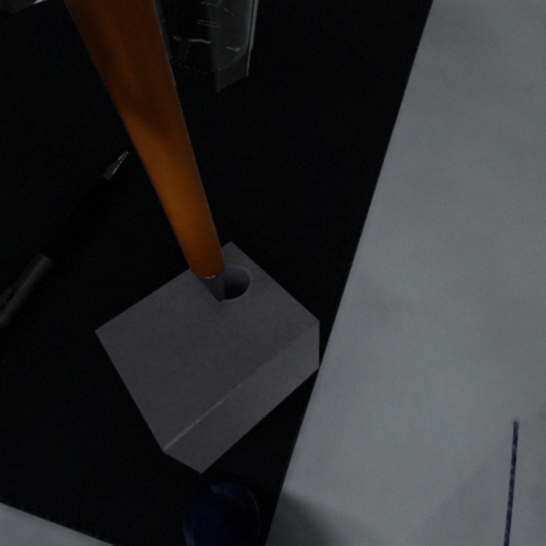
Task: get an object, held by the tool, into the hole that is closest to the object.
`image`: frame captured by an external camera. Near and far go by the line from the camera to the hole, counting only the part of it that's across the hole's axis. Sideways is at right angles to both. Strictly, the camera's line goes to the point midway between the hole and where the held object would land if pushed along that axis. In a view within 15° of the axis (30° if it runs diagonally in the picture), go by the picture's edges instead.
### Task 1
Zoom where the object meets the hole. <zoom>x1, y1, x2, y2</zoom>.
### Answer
<zoom>130, 190, 300, 360</zoom>
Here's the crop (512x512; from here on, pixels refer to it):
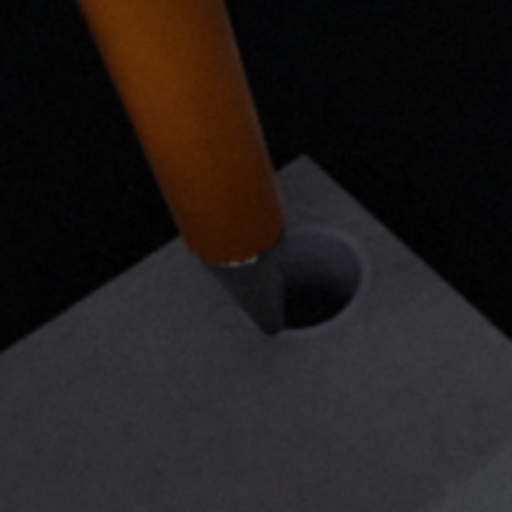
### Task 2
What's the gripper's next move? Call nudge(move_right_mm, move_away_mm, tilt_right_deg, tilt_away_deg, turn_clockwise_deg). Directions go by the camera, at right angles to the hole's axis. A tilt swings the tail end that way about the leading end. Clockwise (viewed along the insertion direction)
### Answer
nudge(4.8, 5.6, -1, 1, 0)
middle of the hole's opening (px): [301, 278]
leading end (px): [272, 327]
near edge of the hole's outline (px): [319, 324]
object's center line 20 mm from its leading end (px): [229, 209]
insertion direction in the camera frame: [0.10, 0.61, 0.79]
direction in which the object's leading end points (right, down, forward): [0.08, 0.60, 0.79]
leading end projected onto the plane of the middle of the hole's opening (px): [274, 331]
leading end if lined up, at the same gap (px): [300, 274]
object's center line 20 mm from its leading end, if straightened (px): [224, 208]
